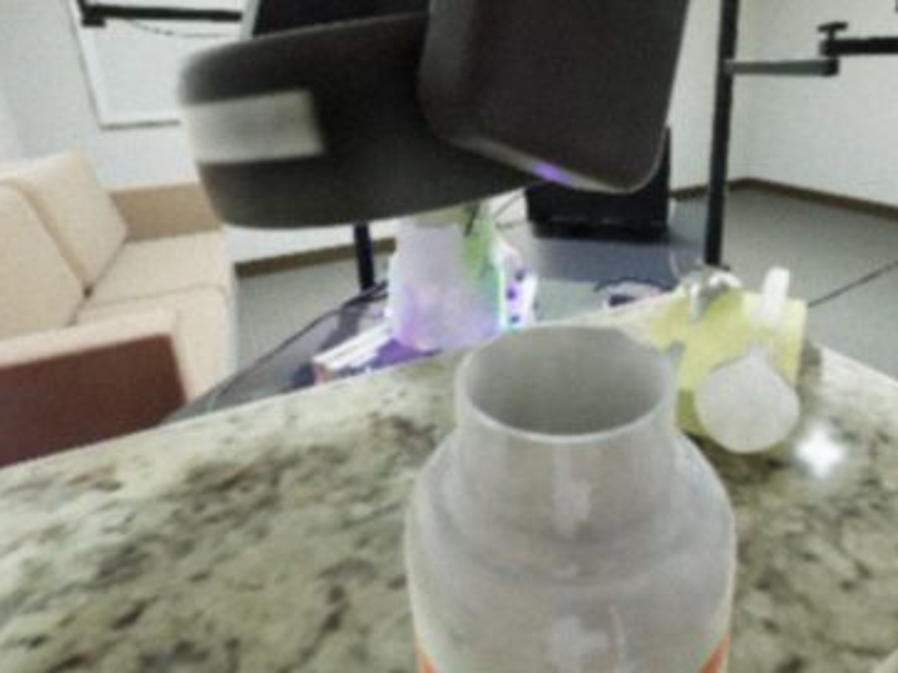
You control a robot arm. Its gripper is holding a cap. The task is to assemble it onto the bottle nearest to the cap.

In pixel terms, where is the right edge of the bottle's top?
x=672, y=363

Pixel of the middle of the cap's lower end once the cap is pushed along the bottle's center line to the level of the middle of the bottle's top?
x=438, y=415

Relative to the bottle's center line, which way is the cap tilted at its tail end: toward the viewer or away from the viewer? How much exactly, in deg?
0°

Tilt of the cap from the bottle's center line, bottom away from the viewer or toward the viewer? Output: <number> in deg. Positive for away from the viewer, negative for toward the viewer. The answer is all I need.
0

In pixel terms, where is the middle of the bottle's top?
x=563, y=371

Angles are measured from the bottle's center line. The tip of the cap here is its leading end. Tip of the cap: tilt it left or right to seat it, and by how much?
Left by 6°

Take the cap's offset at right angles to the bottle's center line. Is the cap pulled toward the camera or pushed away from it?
pulled

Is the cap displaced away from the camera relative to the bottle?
No

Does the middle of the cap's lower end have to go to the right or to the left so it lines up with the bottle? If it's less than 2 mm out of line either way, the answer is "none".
right

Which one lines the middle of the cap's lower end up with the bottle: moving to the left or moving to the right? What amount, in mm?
17.3 mm right

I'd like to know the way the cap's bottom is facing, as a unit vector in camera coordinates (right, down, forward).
[0.14, 0.94, 0.31]

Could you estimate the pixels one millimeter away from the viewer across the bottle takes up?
3.8

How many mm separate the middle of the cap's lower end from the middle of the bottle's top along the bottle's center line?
31.3 mm

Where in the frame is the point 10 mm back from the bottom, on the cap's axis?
x=394, y=80

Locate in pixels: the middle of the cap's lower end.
x=413, y=173

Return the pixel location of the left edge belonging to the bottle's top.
x=452, y=379
